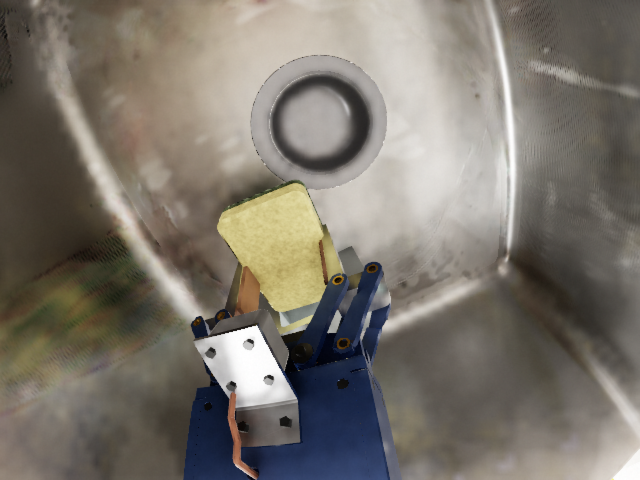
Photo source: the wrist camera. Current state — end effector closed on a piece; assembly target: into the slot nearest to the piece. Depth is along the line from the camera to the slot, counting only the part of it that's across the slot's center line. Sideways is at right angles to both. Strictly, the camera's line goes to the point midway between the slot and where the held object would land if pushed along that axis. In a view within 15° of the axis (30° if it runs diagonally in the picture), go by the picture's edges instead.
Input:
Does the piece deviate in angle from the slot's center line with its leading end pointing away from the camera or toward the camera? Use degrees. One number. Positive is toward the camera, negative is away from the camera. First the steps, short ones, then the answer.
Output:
Leading end at (311, 295)
50 mm back along its center line: (285, 252)
If it were straight, that would be at (283, 250)
The difference has a component of 2.3 px toward the camera
At about 0.69 px/mm, that's 2.3 / 0.69 = 3.3 mm
Its rear end leans asin(3.3 / 50) = 4° that way, so its leading end points away from the camera
=> -4

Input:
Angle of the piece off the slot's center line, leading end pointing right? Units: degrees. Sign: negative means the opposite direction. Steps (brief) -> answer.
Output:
Leading end at (311, 295)
50 mm back along its center line: (285, 252)
If it were straight, that would be at (283, 250)
The difference has a component of 1.1 px right
At about 1.39 px/mm, that's 1.1 / 1.39 = 0.8 mm
Its rear end leans asin(0.8 / 50) = 1° that way, so its leading end points left
=> -1

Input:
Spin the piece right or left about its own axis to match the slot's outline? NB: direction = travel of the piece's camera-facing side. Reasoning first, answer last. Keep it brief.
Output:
Across its leading end, its midline runs from (280, 305) to (343, 285)
Matched to the slot, that would run from (280, 308) to (342, 282)
So it's rolled about 8° left
=> right

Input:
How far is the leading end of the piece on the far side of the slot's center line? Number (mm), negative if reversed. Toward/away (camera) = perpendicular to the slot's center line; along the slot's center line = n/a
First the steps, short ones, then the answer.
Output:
Leading end at (311, 295), slot at (314, 302)
Gap along the axis ≈ 3.3 mm
Pushed straight in, it lands at (312, 298)
Its miss has a component of 4.9 px away from the camera
Scale that way ≈ 0.8 px/mm
Offset = 4.9 / 0.8 = 6.1 mm
=> 6.1

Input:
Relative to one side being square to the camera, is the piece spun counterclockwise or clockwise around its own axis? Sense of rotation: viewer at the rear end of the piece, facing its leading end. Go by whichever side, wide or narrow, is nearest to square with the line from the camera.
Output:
clockwise

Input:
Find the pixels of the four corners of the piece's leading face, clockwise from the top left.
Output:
(280, 296), (342, 276), (345, 294), (279, 314)
